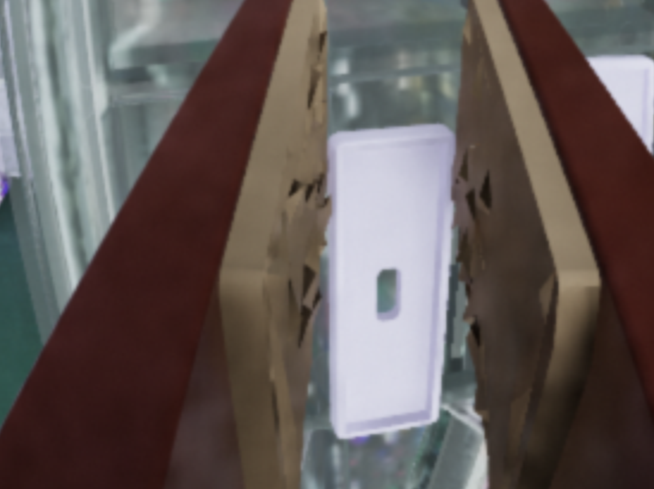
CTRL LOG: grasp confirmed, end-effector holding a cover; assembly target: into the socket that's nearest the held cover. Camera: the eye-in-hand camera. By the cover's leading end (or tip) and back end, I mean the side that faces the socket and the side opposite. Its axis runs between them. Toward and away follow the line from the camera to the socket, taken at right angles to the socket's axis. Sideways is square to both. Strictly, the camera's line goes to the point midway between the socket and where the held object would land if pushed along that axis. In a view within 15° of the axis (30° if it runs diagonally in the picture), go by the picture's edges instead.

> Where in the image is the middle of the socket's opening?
(430, 252)
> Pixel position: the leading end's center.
(384, 287)
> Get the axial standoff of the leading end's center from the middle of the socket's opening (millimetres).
5
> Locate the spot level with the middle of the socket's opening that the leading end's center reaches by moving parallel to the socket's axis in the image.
(371, 266)
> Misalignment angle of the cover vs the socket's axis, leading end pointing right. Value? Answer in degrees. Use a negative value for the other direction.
+1.4
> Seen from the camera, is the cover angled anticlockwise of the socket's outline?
No
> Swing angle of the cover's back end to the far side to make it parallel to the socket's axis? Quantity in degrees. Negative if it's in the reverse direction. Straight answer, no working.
-1.2
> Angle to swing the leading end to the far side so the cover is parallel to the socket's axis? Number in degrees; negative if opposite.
+1.2
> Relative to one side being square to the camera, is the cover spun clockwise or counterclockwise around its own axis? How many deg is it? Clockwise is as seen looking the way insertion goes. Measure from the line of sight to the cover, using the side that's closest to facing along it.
25.0° clockwise
